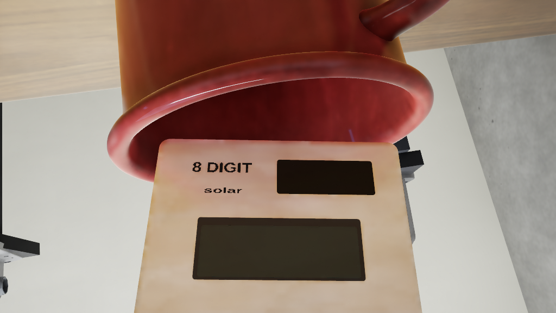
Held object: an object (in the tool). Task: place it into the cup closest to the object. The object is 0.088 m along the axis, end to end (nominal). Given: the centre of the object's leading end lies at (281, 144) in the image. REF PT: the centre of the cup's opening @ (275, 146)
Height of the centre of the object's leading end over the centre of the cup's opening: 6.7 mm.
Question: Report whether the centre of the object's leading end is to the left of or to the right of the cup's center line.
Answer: Right

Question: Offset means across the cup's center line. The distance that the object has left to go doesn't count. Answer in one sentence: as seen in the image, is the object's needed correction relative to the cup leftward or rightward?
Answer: Its needed correction is leftward.

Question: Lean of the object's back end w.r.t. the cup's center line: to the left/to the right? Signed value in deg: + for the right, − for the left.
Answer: -10

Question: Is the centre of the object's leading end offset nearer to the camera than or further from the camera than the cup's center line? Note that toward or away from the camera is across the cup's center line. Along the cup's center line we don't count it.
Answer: Nearer

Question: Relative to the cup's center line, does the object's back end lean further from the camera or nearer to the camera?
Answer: Nearer
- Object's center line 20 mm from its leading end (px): (279, 223)
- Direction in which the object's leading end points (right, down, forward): [0.03, -0.87, 0.50]
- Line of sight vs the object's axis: 59°
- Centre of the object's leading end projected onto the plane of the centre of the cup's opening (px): (276, 118)
